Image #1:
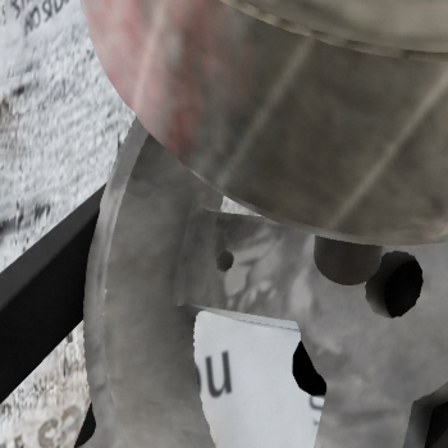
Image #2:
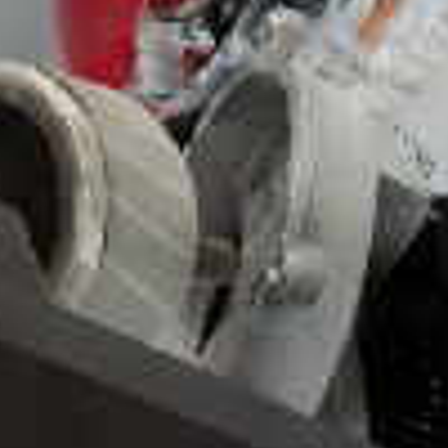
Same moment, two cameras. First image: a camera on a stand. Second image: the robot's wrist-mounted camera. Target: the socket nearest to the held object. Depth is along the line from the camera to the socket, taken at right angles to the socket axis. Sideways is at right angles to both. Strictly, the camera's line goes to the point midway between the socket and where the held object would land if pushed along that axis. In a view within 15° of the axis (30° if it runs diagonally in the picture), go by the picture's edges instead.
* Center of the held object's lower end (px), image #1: (347, 255)
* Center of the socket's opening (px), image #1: (393, 284)
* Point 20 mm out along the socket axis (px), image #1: (288, 238)
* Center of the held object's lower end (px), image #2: (220, 264)
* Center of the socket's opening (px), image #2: (259, 289)
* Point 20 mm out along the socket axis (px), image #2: (153, 252)
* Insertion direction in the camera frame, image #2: [0.91, 0.37, 0.20]
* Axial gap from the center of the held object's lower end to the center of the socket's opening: 8 mm
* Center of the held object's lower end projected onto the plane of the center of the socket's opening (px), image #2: (262, 278)
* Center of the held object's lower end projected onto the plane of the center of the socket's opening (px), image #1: (386, 272)

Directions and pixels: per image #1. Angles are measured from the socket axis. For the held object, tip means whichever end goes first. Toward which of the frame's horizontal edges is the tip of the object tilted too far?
Toward the bottom edge

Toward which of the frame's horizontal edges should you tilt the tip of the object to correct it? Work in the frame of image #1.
Toward the top edge

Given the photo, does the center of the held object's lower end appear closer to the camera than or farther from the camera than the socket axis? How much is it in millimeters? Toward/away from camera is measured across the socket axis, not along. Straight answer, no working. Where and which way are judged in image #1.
Farther, 2 mm

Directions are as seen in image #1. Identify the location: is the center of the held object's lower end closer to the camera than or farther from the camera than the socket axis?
Farther

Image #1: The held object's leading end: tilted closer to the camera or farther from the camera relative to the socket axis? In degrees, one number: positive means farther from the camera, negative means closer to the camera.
31.3

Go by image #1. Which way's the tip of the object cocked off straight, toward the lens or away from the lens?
Away
